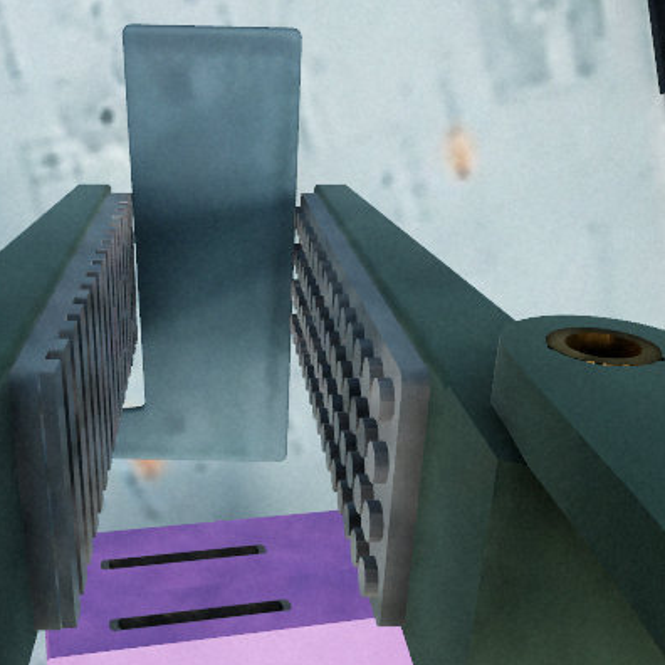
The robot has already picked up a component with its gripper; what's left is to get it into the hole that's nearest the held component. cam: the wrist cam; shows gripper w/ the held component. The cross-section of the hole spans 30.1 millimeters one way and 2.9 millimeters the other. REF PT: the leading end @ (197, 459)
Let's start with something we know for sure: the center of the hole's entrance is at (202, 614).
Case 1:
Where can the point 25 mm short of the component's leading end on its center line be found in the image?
(201, 317)

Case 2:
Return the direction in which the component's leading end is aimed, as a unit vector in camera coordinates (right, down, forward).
[-0.04, 0.89, 0.46]

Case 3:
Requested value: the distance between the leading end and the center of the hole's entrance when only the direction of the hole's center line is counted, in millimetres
32.7

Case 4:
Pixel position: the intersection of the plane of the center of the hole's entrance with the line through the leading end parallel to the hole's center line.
(193, 620)

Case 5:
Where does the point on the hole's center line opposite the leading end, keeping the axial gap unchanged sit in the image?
(207, 455)

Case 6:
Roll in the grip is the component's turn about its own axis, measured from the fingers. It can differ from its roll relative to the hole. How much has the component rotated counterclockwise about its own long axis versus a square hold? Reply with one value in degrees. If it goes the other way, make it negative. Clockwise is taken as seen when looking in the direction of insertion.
-1

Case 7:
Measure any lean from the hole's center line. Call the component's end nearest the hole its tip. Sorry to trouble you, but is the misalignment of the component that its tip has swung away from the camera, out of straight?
Yes

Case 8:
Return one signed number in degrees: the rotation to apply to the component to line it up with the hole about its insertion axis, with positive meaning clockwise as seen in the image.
-12

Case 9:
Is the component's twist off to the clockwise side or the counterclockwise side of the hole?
clockwise

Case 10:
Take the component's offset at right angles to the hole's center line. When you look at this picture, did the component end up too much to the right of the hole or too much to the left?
left

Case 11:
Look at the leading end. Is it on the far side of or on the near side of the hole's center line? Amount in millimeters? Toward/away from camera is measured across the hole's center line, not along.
1.6 mm to the near side

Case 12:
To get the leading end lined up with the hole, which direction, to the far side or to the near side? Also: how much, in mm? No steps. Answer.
1.6 mm to the far side
